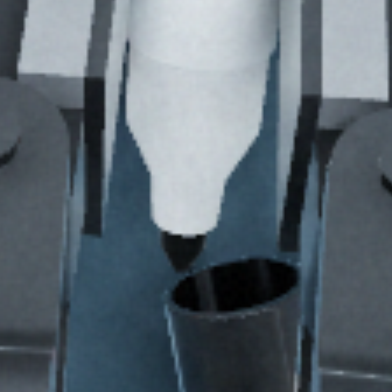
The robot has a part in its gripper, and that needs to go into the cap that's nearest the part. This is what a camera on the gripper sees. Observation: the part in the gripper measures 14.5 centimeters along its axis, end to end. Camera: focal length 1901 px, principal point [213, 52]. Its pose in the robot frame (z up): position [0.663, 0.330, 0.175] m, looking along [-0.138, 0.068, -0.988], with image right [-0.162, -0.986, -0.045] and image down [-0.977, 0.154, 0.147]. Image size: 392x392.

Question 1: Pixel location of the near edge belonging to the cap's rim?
[240, 310]
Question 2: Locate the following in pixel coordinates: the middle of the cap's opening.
[235, 285]
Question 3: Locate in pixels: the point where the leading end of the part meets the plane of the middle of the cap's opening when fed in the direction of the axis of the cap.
[186, 300]
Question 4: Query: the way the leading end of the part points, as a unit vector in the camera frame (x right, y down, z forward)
[-0.08, 0.88, 0.47]
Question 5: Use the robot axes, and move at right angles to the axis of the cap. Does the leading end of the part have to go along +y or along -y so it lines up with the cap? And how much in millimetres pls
5 mm -y
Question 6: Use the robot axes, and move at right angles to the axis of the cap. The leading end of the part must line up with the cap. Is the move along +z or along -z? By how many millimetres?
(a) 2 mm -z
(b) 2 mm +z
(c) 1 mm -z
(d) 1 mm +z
a
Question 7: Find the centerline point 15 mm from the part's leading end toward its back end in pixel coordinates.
[191, 138]
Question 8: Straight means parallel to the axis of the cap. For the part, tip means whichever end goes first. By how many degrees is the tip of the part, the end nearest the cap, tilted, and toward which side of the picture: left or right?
13° to the left
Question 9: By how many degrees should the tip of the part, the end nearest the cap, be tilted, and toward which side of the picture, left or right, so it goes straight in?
13° to the right
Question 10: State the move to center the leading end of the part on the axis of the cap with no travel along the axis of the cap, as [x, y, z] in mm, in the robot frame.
[0.2, -4.9, -2.1]
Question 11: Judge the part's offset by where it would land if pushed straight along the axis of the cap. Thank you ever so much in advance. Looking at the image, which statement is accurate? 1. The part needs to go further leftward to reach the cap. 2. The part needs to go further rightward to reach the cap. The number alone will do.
2
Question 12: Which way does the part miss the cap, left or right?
left
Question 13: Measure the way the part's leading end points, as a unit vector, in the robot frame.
[-0.91, 0.25, -0.33]
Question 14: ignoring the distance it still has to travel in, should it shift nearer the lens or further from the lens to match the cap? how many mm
further from the lens, 2 mm
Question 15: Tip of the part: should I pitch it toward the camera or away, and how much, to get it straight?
Toward, 14°
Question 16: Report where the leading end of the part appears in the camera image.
[180, 268]
